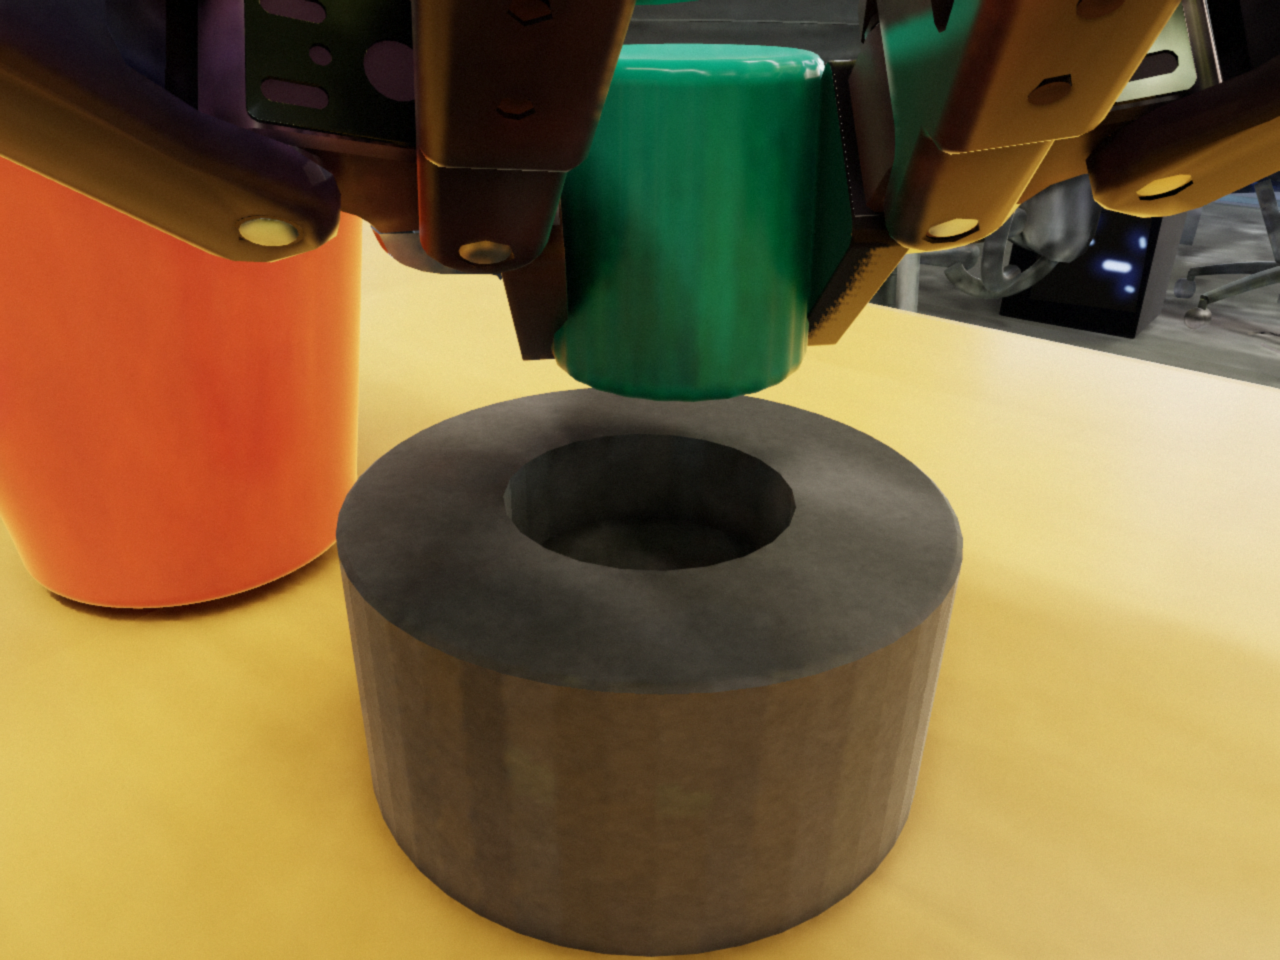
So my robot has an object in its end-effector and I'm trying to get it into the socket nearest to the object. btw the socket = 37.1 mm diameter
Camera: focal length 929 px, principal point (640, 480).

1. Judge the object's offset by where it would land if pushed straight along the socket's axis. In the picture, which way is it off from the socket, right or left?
right
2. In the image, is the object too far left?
No
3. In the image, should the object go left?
Yes
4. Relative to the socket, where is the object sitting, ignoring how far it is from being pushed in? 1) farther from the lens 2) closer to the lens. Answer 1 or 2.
1
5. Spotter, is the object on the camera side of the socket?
No
